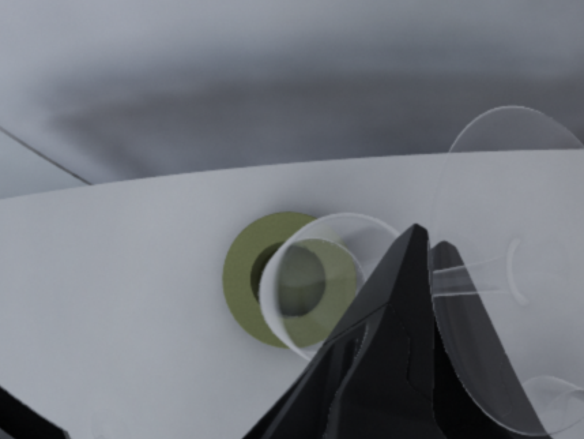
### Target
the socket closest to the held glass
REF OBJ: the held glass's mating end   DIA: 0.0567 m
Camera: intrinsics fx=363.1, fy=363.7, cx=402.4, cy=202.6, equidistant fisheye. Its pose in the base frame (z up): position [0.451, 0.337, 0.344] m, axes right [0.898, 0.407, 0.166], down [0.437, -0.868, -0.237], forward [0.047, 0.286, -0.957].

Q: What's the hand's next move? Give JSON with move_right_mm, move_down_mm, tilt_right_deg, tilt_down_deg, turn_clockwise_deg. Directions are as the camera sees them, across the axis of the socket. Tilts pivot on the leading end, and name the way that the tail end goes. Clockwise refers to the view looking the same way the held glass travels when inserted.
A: {"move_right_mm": -31.6, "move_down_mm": -9.5, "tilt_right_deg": -21, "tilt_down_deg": 3, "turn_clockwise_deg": 0}
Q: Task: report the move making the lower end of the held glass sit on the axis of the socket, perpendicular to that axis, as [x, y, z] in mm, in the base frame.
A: [-32.7, -4.4, 0.0]
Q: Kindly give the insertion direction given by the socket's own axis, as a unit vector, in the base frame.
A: [0.00, 0.00, -1.00]
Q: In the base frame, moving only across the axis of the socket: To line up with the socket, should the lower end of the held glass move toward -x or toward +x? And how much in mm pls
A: -x, 32.7 mm
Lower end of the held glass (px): (315, 295)
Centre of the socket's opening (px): (287, 279)
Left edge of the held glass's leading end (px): (258, 291)
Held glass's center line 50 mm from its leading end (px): (358, 291)
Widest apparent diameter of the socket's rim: 77 px
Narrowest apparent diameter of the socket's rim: 75 px
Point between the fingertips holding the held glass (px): (419, 242)
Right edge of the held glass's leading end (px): (367, 297)
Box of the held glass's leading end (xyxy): [258, 238, 367, 352]
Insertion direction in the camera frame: [-0.17, 0.24, 0.96]
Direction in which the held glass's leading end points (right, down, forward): [-0.51, 0.25, 0.82]
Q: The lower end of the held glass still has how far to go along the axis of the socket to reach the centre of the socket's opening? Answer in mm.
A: Can't tell exactly when looking along the axis: roughly 107 to 137 mm. A look from the side would help.
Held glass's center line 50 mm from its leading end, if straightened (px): (304, 296)
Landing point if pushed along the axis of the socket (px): (326, 293)
